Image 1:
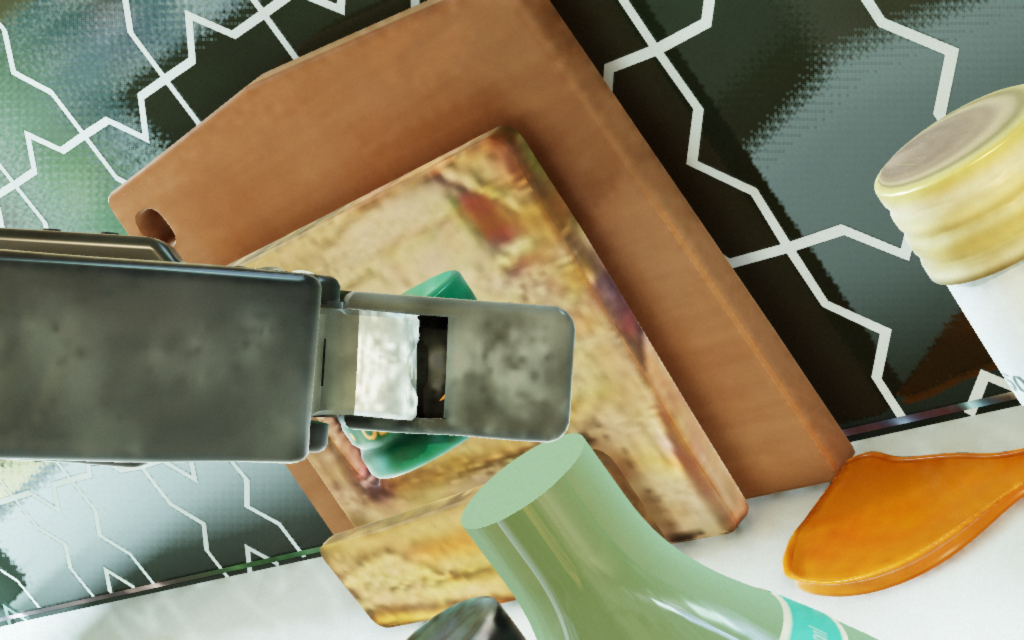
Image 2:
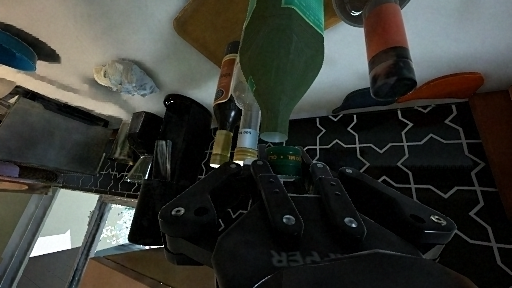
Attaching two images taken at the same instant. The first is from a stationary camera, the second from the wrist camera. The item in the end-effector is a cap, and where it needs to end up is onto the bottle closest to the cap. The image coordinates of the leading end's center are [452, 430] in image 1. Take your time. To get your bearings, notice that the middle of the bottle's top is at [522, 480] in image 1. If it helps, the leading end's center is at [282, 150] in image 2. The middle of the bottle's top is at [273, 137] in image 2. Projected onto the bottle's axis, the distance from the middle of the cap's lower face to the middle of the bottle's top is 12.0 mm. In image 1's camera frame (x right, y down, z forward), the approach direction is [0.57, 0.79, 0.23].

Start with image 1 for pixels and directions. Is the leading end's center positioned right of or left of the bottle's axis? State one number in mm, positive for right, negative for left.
-4.6
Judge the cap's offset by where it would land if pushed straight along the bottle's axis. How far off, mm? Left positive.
4.6 mm
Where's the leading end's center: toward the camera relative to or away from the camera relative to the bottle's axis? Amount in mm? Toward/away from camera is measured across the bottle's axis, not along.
away, 8.0 mm
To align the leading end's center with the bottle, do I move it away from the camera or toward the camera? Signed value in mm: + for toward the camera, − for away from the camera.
8.0
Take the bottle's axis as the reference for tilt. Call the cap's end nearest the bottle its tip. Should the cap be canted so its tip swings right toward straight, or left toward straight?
Right
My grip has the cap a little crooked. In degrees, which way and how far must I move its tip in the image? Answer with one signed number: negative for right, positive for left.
-3°
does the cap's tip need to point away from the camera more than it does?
yes
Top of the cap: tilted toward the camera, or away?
Away
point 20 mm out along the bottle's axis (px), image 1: [454, 386]
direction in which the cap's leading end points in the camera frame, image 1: [0.53, 0.84, 0.14]
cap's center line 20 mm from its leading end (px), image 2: [282, 173]
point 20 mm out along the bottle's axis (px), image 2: [271, 158]
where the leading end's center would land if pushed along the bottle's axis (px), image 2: [283, 137]
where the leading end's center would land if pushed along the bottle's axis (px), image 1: [492, 485]
